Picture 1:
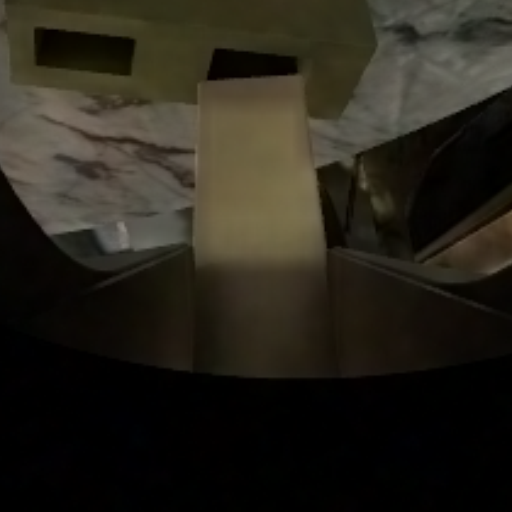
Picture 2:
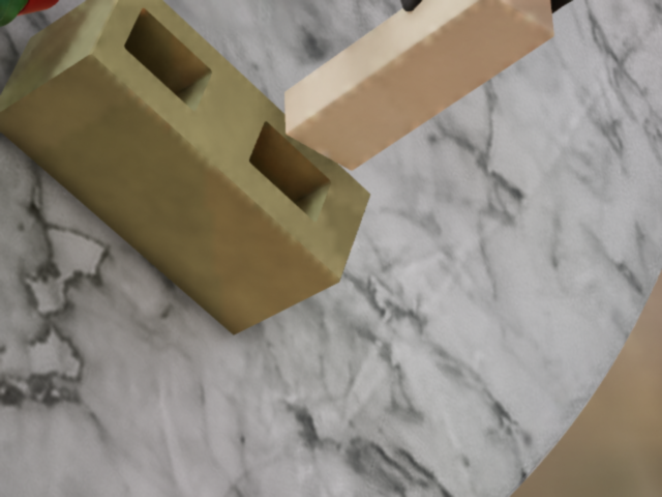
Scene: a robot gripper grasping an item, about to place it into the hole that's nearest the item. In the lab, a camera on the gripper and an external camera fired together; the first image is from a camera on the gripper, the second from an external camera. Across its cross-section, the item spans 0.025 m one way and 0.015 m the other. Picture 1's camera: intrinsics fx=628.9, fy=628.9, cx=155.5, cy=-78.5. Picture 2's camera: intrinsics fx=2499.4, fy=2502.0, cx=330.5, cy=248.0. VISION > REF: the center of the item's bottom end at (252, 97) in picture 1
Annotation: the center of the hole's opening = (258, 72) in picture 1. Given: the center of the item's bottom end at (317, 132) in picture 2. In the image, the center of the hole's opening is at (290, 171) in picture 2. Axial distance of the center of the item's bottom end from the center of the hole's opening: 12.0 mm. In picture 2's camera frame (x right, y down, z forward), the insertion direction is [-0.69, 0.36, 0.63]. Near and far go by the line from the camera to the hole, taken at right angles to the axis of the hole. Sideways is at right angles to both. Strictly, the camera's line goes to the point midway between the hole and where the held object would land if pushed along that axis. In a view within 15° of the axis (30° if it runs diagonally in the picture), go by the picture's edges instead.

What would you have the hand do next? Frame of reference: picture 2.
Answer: Tilt the item's tail end 4° toward the bottom of the picture and 5° to the near side, pivoting on its leading end. Roll it 17° clockwise, as seen from its tail end. Move the item 5.8 mm toward the bottom of the picture and 3.6 mm to the near side. Then slide it straight in.
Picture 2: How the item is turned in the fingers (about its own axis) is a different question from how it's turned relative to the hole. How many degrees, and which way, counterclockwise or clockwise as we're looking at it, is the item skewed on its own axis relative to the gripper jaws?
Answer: 5 degrees counterclockwise
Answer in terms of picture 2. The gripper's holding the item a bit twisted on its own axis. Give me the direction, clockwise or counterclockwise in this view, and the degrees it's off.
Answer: Counterclockwise, 5°
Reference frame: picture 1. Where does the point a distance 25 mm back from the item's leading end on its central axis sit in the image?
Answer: (257, 189)
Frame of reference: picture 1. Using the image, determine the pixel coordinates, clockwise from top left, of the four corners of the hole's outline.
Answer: (214, 47), (316, 59), (300, 96), (205, 85)
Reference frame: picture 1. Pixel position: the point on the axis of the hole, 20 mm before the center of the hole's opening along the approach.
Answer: (263, 140)
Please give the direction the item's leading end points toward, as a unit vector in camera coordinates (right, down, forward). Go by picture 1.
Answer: [0.08, -0.56, 0.82]
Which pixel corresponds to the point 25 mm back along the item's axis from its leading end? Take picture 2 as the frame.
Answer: (382, 87)
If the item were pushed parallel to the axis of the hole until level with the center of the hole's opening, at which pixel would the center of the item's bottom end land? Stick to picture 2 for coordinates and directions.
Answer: (287, 149)
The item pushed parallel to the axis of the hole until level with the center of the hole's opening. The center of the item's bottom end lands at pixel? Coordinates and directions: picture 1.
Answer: (250, 57)
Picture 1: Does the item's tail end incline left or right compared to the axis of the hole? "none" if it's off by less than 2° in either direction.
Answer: none
